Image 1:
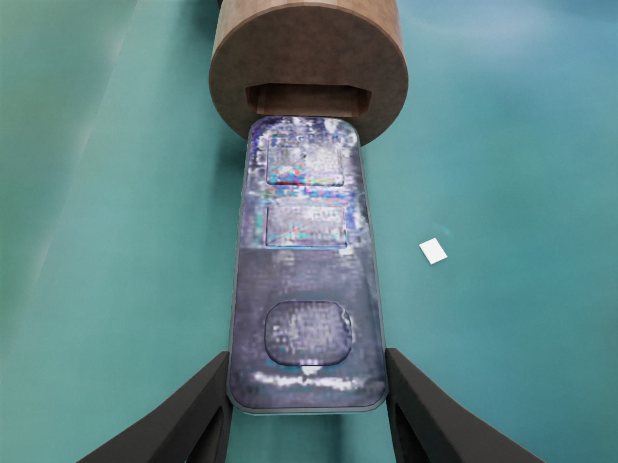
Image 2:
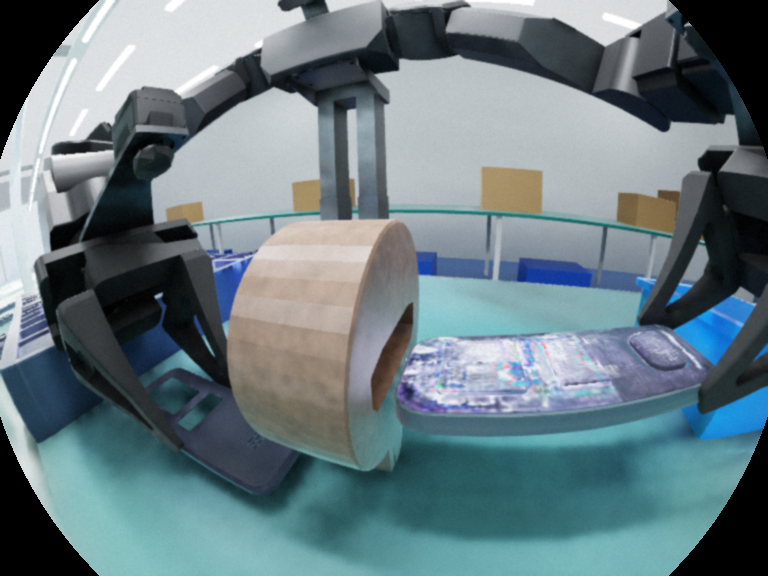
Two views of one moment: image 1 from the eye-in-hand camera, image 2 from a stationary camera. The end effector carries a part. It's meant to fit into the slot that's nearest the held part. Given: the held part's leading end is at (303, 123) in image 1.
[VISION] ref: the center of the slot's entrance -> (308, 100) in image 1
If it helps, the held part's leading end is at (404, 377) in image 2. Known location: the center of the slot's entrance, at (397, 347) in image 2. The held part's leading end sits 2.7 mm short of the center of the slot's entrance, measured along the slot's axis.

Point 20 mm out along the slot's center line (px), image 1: (308, 138)
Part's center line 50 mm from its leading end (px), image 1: (305, 216)
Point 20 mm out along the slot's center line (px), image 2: (458, 354)
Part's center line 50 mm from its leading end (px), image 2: (550, 375)
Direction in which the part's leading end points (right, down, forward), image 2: [-0.96, 0.04, 0.29]
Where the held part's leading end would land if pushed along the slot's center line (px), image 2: (396, 376)
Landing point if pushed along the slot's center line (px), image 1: (303, 118)
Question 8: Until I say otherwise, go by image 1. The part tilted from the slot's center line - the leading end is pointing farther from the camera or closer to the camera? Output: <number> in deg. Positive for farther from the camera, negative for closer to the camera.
6
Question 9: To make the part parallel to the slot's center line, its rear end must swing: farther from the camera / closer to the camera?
Farther
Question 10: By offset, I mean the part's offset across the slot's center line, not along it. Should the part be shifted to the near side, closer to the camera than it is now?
Yes
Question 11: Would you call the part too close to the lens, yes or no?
No
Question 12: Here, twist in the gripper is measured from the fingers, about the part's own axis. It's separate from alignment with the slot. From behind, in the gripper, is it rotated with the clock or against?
with
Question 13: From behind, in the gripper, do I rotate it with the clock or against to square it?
against
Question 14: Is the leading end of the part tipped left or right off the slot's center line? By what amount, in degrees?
Left, 1°
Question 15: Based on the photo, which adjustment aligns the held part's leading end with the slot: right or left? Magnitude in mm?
Right, 1.9 mm
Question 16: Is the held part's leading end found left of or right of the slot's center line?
Left
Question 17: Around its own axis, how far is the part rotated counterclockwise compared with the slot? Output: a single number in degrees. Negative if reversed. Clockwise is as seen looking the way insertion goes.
-2
